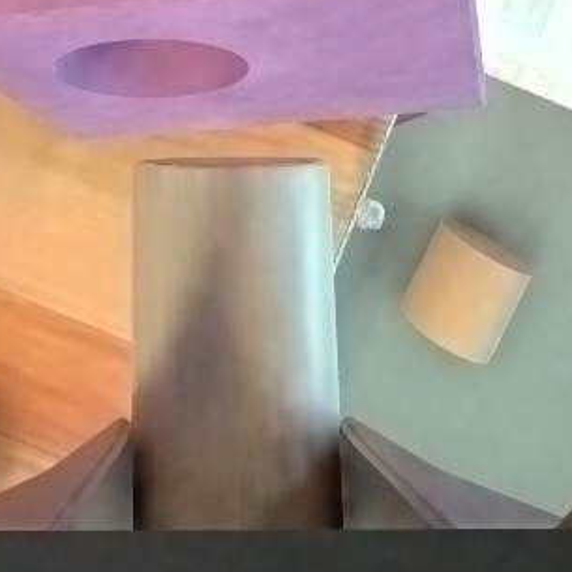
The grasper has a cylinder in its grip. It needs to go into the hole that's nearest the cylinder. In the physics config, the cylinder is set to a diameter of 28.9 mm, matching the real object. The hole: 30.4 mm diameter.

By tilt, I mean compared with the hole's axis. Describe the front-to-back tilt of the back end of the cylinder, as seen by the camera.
Leaning away from the camera
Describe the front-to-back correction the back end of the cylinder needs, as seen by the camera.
Leaning toward the camera
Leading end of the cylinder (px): (230, 159)
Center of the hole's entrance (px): (151, 70)
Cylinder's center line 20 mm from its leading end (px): (233, 306)
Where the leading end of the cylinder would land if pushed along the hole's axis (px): (227, 67)
